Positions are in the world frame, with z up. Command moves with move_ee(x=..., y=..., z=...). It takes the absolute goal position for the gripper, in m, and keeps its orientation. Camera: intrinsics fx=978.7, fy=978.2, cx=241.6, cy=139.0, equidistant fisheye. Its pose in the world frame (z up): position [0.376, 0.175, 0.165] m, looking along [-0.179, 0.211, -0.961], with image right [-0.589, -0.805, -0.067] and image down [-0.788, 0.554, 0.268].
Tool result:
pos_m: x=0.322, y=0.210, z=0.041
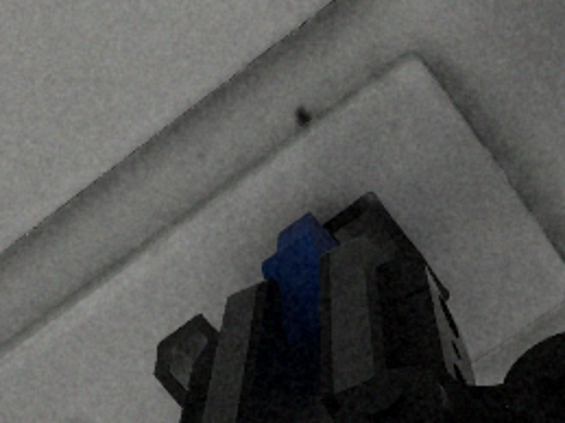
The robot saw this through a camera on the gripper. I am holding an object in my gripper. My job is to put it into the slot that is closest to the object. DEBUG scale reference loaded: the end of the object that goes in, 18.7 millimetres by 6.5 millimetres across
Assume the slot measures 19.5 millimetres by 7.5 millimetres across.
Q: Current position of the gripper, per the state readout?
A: x=0.322, y=0.210, z=0.041
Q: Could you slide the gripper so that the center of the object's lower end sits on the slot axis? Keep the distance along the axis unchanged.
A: move_ee(x=0.315, y=0.203, z=0.041)
